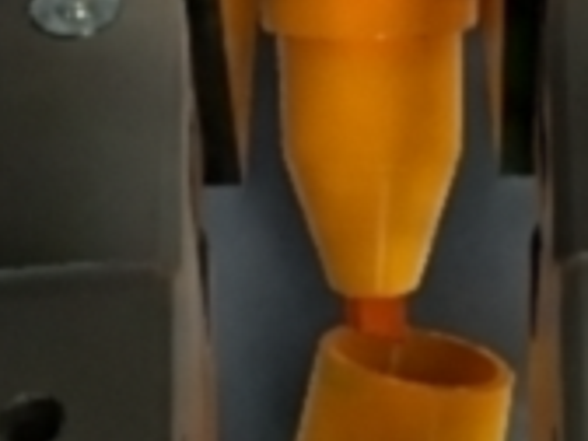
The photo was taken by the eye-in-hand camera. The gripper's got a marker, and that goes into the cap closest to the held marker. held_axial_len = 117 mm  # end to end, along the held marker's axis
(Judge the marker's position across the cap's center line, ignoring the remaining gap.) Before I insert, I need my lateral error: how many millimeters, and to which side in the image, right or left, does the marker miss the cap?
3.0 mm, left
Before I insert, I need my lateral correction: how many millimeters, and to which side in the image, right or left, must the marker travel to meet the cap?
3.0 mm, right
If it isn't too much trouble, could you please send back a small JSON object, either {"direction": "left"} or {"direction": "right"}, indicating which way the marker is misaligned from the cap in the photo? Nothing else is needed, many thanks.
{"direction": "left"}
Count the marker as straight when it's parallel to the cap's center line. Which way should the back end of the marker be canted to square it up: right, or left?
It should be canted right.
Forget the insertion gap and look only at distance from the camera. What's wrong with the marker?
Too close to the camera.
